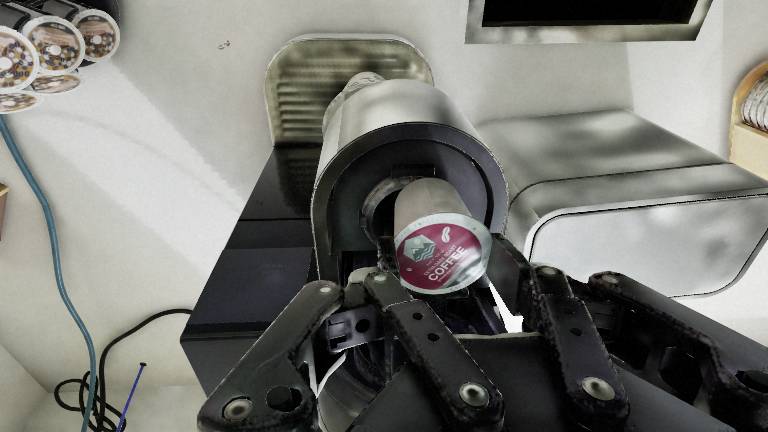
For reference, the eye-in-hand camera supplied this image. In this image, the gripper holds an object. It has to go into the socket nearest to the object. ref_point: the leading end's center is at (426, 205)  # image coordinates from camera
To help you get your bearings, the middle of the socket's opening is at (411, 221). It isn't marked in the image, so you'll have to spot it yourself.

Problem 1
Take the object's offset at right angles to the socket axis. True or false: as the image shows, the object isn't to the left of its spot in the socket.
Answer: True

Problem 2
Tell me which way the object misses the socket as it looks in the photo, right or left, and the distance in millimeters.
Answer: Right, 11 millimeters

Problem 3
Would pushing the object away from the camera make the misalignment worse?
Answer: No

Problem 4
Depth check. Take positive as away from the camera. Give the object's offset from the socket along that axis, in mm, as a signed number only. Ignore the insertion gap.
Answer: -9

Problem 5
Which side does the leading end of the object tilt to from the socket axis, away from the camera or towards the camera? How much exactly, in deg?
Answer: 0°

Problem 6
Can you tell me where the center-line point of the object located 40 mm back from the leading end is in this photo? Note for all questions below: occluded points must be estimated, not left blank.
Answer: (439, 250)

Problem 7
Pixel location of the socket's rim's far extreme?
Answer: (418, 250)

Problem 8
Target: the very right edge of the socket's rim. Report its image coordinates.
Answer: (449, 211)

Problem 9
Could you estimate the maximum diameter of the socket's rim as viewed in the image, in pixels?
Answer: 78 px

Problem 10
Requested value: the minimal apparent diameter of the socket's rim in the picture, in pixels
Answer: 63 px

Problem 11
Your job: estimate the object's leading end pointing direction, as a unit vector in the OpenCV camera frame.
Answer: [-0.05, -0.56, 0.83]

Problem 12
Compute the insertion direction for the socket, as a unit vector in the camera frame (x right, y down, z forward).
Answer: [-0.06, -0.56, 0.83]

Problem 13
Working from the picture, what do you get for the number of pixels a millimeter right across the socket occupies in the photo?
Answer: 1.7

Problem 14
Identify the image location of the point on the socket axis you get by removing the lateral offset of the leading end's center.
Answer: (411, 222)

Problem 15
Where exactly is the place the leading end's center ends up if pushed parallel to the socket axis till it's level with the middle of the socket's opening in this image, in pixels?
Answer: (426, 204)
